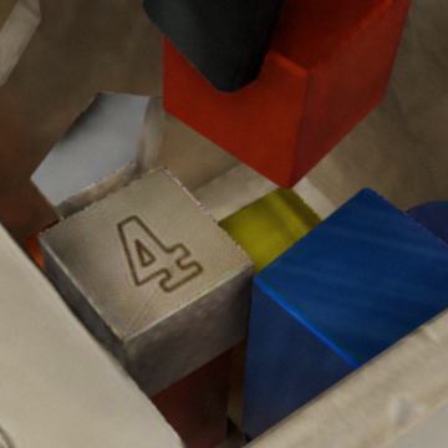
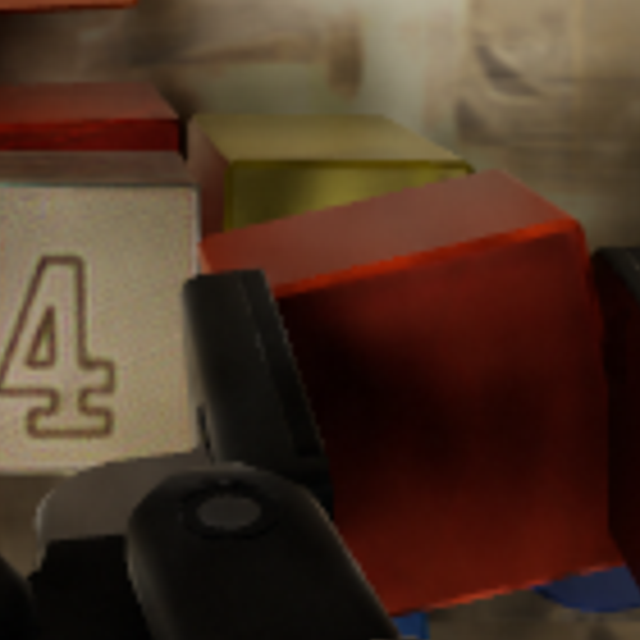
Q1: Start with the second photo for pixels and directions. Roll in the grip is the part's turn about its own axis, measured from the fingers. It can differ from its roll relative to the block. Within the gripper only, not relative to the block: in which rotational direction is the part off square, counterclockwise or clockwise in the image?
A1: Counterclockwise

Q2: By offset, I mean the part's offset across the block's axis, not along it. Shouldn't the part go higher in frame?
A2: No

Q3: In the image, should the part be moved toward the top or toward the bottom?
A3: Bottom

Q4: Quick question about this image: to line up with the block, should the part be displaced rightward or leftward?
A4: It should be displaced rightward.

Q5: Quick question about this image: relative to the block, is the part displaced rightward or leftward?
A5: It's displaced leftward.

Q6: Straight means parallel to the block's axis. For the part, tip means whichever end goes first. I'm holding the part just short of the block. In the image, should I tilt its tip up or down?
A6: Down

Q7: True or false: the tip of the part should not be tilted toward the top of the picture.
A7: True

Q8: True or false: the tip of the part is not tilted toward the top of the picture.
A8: False

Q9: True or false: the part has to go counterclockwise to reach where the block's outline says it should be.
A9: False.

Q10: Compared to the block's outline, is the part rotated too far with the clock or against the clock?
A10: against

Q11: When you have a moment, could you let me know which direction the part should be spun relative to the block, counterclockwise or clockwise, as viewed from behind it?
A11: Clockwise
